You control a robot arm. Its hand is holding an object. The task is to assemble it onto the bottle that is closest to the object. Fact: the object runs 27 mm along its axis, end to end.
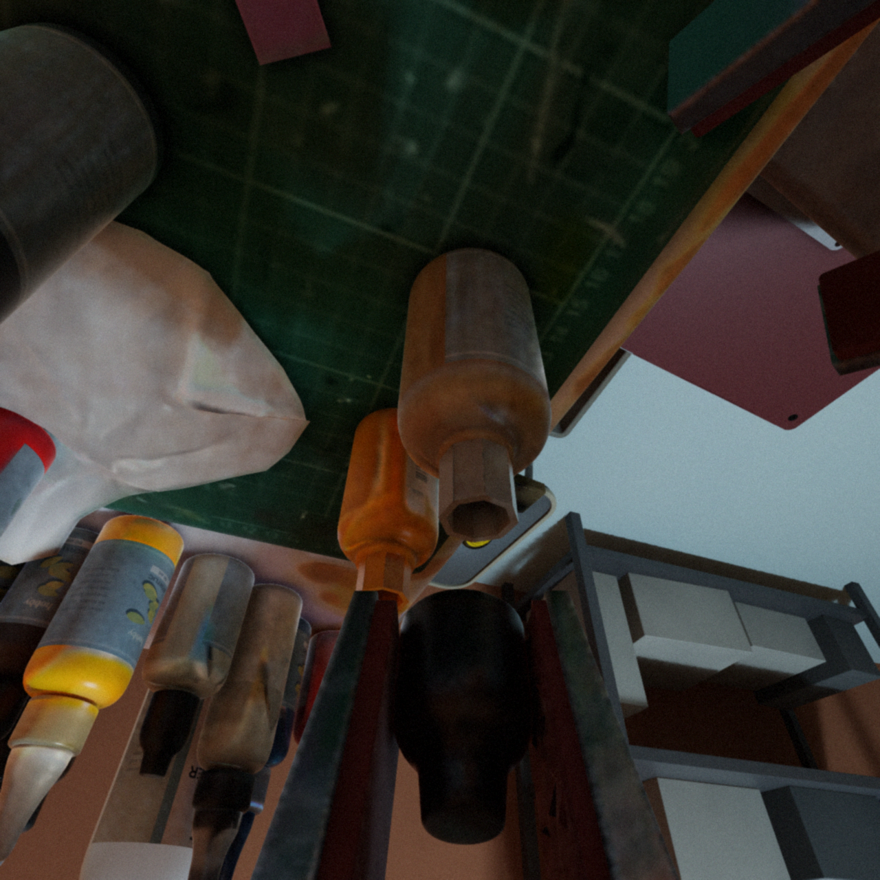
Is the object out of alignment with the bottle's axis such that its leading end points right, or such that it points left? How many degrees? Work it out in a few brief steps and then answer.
Leading end at [461, 631]
20 mm back along its center line: [462, 761]
If it were straight, that would be at [464, 778]
The difference has a component of 1.1 px left
At about 7.78 px/mm, that's 1.1 / 7.78 = 0.1 mm
Its back end leans asin(0.1 / 20) = 0° that way
Answer: 0°

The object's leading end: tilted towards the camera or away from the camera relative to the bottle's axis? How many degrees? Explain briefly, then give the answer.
If it were straight, the object would be seen about 66° from end-on
It's seen about 50° from end-on
Its back end leans 66 - 50 = 16° towards the camera, so its leading end points away from the camera
Answer: Away, 16°
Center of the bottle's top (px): [478, 520]
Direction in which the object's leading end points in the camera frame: [0.03, -0.50, 0.86]
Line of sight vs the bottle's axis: 54°
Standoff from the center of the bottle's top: 21.1 mm
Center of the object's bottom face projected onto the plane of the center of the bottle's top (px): [459, 521]
